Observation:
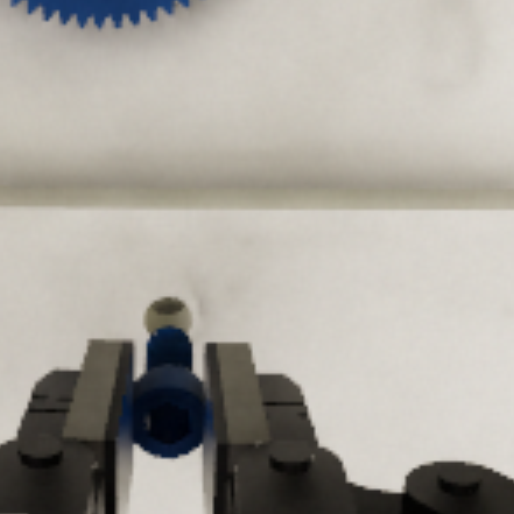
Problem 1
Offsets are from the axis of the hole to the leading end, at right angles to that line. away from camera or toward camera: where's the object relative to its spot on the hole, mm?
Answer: toward camera, 1.6 mm
